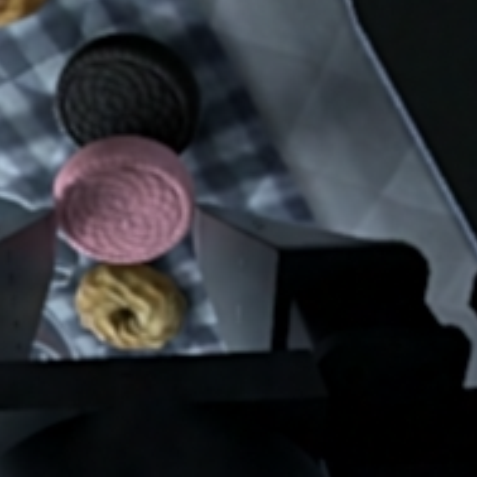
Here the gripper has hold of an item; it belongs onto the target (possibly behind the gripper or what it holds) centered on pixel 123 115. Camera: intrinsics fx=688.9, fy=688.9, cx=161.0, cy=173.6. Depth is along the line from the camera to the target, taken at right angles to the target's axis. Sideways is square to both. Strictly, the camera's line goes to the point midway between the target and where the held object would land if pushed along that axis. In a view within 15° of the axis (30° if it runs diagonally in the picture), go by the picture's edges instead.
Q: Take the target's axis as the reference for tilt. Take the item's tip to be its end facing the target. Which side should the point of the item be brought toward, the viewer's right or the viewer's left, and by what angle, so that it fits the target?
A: The viewer's right, 14°

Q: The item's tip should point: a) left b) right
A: b

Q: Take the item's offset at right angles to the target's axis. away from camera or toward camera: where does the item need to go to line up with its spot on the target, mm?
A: toward camera, 19.1 mm

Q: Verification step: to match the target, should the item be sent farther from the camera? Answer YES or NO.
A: NO
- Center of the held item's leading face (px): [124, 191]
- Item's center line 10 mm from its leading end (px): [125, 213]
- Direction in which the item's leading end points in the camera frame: [-0.06, -0.60, 0.80]
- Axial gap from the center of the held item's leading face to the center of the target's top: 7.7 mm
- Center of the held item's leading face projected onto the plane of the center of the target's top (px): [130, 175]
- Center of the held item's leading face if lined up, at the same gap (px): [116, 129]
